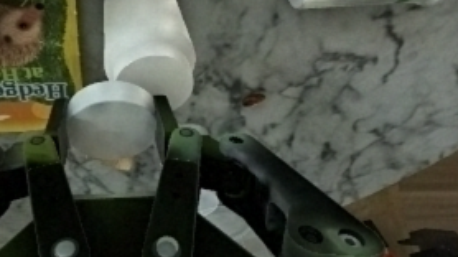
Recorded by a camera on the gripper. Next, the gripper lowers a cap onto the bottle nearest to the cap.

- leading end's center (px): (111, 113)
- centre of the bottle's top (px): (153, 87)
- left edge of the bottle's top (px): (114, 91)
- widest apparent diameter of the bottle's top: 80 px
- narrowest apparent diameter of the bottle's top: 59 px
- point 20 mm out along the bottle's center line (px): (158, 115)
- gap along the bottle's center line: 5.0 mm
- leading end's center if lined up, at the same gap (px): (155, 93)
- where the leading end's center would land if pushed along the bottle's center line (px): (111, 106)
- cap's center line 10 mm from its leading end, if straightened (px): (112, 127)

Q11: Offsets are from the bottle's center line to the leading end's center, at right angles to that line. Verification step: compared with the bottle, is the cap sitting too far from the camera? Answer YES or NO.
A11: YES

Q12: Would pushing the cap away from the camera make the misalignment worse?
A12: Yes

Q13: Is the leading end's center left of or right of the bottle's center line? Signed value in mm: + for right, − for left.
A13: -23.1

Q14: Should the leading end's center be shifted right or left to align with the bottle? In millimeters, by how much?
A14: right, 23.1 mm
